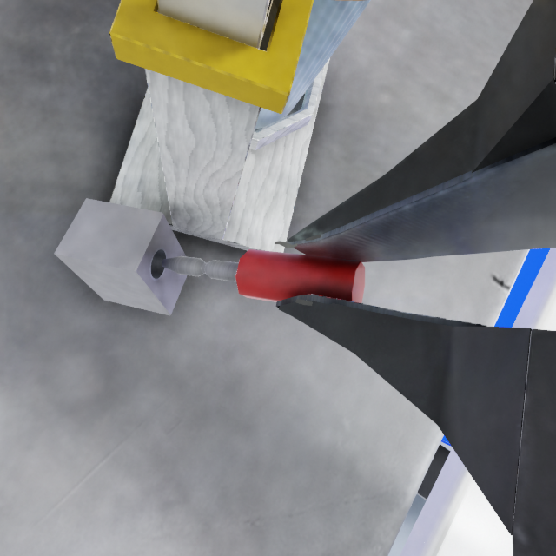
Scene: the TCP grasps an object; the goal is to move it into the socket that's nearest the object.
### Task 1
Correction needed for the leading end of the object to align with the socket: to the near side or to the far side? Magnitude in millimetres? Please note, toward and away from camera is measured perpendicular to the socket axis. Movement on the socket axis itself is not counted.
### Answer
far side, 0.1 mm

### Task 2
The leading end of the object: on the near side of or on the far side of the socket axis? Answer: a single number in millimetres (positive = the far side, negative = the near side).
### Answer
-0.1

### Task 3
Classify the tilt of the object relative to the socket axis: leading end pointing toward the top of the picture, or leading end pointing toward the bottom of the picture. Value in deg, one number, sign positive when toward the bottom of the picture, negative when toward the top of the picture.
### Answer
4

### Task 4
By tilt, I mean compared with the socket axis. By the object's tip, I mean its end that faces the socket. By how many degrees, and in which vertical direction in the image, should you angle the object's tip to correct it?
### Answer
4° up

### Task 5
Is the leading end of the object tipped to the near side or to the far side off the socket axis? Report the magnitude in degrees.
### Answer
far side, 13°

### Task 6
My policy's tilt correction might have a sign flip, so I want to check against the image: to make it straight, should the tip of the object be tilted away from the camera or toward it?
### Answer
The tip should be tilted toward the camera.

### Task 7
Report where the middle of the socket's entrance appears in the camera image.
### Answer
[158, 264]

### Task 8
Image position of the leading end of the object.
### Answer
[163, 262]

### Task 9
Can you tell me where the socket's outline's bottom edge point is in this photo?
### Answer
[155, 278]

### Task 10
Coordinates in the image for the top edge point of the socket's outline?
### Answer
[161, 249]

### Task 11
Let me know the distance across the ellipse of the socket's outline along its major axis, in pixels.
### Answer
30 px

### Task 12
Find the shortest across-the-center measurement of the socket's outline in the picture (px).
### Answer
14 px

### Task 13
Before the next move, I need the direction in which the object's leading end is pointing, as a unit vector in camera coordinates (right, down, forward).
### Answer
[-0.91, -0.12, 0.40]

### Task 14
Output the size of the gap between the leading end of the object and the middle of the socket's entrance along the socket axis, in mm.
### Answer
1.7 mm

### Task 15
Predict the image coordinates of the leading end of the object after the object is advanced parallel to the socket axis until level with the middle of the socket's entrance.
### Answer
[159, 261]

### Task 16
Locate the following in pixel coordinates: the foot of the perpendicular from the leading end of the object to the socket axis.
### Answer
[163, 265]

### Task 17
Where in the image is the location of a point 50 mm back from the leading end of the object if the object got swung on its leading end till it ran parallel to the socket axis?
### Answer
[307, 293]
